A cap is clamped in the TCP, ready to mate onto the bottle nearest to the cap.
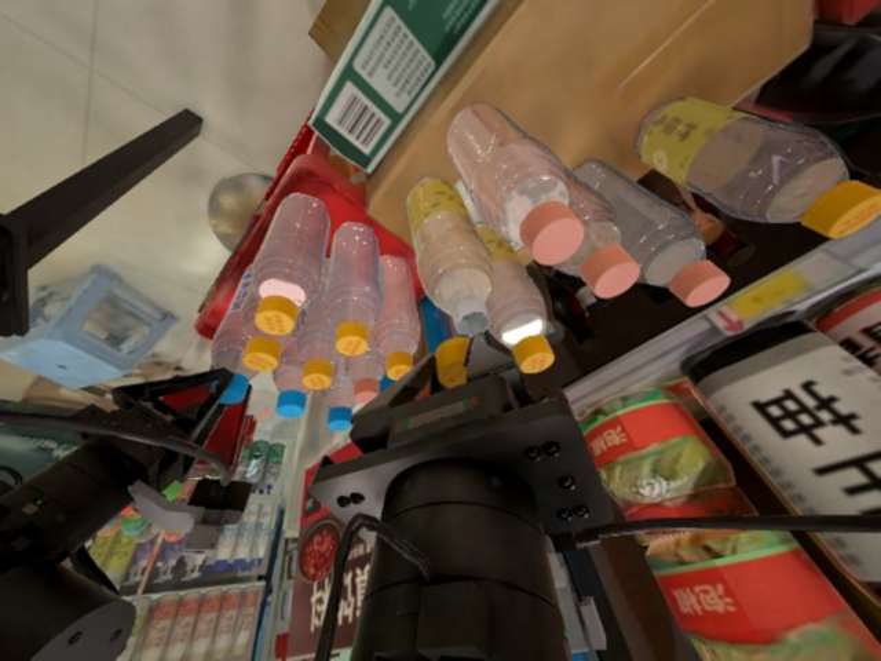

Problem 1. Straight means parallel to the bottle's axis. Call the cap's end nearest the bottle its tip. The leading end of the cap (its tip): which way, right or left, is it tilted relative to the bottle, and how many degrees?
Right, 5°
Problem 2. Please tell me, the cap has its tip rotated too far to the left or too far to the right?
Too far to the right.
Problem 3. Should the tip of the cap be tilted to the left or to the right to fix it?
The tip should be tilted to the left.
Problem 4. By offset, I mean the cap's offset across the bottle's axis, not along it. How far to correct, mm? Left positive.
-14.4 mm
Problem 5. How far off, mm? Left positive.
14.4 mm
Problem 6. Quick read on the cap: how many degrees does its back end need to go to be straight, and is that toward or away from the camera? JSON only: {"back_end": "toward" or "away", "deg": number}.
{"back_end": "away", "deg": 4}
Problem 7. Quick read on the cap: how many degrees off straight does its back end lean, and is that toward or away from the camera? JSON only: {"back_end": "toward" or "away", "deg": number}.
{"back_end": "toward", "deg": 4}
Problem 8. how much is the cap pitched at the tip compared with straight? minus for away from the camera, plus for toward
-4°
